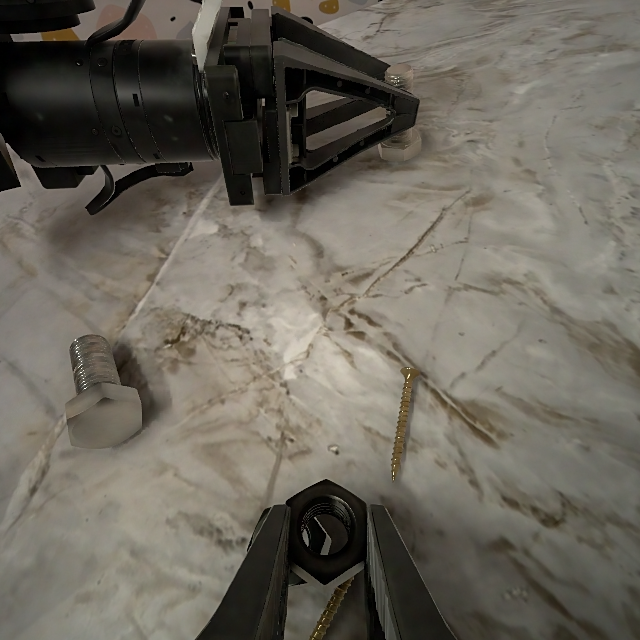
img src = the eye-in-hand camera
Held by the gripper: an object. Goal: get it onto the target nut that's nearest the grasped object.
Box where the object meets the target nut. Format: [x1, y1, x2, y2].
[200, 350, 490, 640]
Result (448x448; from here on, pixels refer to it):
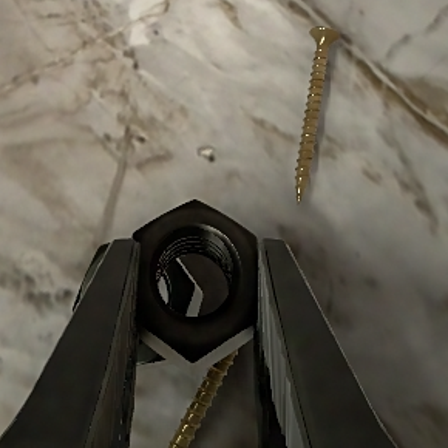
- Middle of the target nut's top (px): (131, 298)
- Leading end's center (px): (193, 294)
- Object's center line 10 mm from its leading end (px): (193, 275)
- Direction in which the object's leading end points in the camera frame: [0.00, 0.71, 0.71]
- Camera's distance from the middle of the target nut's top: 12.6 cm
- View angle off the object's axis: 15°
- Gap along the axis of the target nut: 6.6 mm
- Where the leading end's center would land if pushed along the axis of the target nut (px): (199, 299)

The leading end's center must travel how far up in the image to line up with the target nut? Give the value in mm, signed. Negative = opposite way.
+0.4

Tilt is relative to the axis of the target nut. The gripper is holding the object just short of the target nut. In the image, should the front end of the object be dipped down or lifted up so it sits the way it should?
up

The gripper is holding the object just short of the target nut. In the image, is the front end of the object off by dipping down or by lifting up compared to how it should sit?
down

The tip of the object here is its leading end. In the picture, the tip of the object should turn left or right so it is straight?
right

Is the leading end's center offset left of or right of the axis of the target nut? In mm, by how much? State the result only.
12.5 mm right
